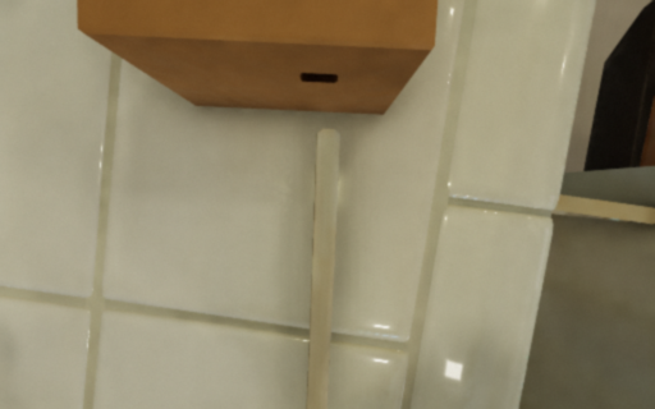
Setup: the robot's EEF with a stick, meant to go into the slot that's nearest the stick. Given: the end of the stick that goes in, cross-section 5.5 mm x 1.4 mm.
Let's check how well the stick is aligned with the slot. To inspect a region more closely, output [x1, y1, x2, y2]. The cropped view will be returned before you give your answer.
[200, 50, 450, 300]
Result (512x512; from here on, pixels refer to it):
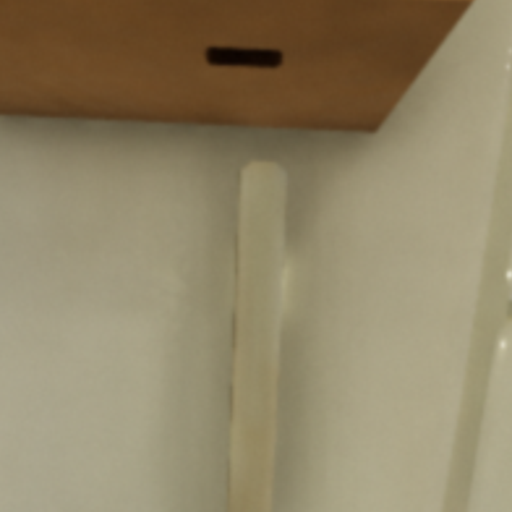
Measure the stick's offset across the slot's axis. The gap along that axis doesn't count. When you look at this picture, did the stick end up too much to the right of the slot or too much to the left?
right
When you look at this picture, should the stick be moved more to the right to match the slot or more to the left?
left
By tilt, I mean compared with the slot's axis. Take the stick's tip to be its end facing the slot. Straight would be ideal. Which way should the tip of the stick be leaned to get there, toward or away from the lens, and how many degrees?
Away from the lens, 5°
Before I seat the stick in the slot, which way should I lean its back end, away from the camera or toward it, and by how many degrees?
Toward the camera, by 5 degrees.
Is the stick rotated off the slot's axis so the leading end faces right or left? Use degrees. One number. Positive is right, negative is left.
0
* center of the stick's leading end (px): (263, 162)
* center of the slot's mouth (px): (243, 57)
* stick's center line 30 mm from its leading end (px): (250, 432)
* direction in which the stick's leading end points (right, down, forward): [0.05, -0.99, -0.14]
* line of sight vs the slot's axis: 66°
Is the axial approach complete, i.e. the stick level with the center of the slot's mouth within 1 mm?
no
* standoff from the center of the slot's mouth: 10.7 mm
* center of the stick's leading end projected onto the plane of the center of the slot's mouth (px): (268, 59)
